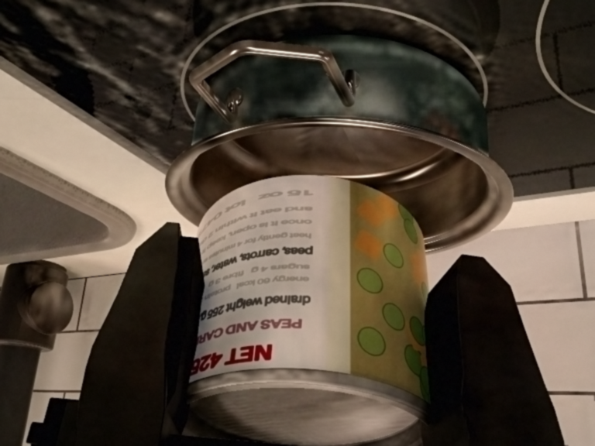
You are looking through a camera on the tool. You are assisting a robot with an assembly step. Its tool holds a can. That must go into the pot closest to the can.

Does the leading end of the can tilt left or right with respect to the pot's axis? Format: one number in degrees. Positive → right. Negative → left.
-0.8
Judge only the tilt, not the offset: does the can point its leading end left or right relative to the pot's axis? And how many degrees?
0.8° left
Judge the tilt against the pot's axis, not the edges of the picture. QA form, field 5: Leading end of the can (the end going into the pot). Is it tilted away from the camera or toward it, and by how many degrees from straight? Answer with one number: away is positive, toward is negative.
17.5°
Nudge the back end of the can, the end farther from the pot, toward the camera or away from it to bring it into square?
Away from it
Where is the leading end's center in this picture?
(309, 252)
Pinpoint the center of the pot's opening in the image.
(335, 210)
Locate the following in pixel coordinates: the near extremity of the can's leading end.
(311, 174)
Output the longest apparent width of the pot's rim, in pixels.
324
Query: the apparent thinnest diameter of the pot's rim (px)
131
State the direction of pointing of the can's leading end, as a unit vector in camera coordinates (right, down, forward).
[0.05, -0.77, 0.63]
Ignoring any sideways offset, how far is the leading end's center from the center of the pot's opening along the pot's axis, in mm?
13.8 mm
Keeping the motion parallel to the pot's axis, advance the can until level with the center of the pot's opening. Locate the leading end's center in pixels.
(312, 208)
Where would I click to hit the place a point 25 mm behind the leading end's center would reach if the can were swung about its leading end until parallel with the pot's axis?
(304, 339)
